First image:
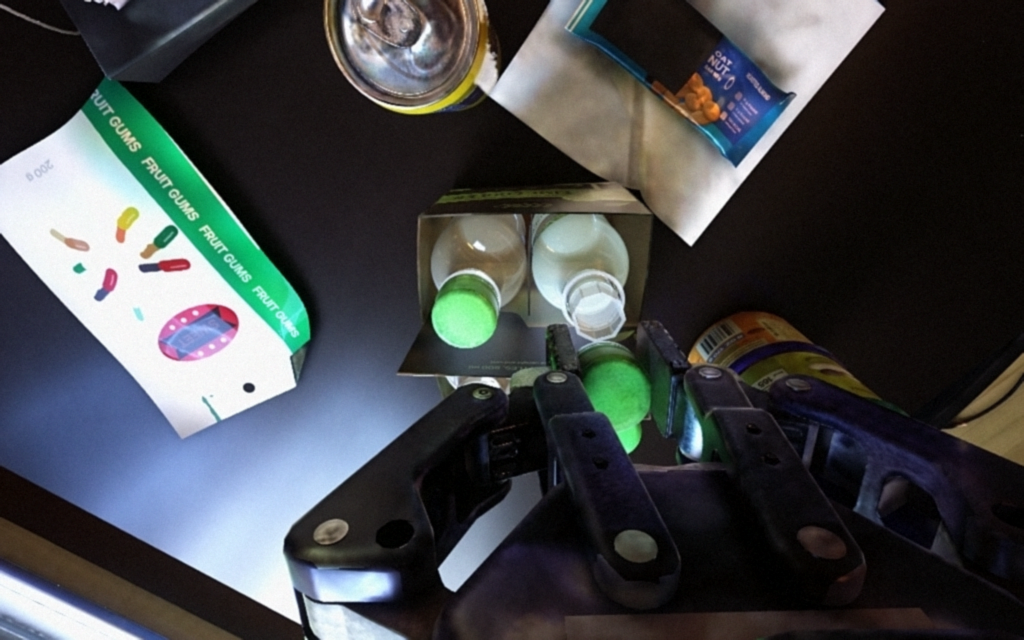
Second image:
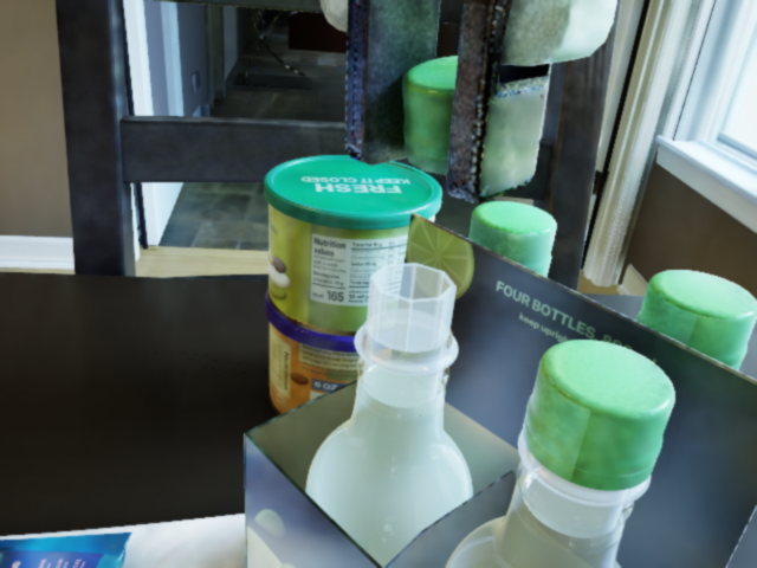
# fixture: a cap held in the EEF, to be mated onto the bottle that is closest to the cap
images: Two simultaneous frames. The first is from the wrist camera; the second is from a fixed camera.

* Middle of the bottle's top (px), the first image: [598, 317]
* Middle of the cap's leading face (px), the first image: [602, 378]
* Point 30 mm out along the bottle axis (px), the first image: [610, 352]
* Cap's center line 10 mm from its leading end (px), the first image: [608, 387]
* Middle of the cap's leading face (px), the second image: [462, 149]
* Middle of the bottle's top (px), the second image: [413, 281]
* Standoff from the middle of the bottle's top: 31.9 mm
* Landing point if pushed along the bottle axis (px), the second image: [445, 275]
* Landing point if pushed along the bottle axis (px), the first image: [590, 338]
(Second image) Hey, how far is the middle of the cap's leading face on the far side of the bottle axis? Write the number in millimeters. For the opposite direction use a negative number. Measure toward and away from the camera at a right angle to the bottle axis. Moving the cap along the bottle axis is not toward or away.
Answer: 5.3
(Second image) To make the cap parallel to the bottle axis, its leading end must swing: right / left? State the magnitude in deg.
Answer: 9° left
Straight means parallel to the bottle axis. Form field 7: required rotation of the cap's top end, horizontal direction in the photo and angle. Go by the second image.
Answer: Right, 9°
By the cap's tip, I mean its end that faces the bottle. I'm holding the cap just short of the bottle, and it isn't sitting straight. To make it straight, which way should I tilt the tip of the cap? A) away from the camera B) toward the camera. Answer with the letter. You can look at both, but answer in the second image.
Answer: B
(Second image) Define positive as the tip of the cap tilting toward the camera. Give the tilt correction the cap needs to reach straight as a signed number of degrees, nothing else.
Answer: 9
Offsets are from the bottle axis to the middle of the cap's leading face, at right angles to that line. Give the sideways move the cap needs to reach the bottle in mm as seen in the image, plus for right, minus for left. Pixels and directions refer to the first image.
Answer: +5.3 mm
